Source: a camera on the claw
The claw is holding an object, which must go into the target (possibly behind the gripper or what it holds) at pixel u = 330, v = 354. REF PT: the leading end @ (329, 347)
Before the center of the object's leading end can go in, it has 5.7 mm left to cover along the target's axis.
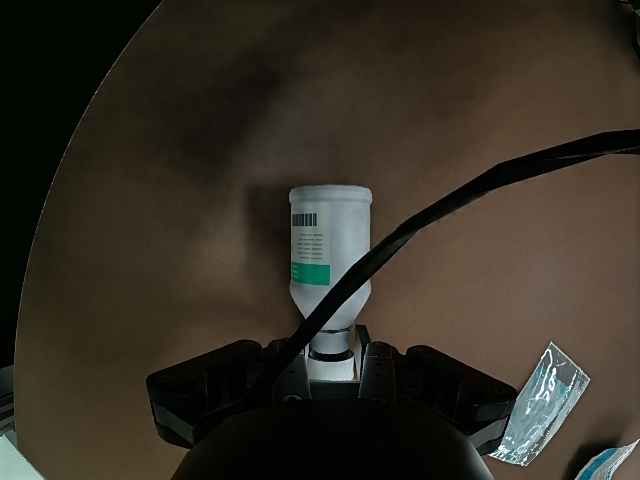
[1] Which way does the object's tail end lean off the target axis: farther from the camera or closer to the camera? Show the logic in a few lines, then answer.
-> If it were straight, the object would be seen about 72° from end-on
It's seen about 68° from end-on
Its tail end leans 72 - 68 = 4° closer to the camera, so its leading end points farther from the camera
Final answer: closer

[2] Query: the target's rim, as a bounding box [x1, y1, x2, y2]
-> [310, 347, 350, 360]

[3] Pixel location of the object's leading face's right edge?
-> (348, 347)

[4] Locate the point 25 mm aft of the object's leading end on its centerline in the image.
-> (330, 308)

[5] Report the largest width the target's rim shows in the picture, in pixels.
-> 41

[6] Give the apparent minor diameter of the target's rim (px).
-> 13

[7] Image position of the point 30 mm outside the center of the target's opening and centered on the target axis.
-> (330, 308)

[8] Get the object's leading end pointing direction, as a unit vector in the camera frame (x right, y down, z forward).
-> [0.00, 1.00, 0.04]

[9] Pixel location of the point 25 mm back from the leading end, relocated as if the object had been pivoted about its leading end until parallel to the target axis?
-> (330, 308)

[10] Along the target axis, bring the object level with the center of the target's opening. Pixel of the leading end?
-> (329, 355)
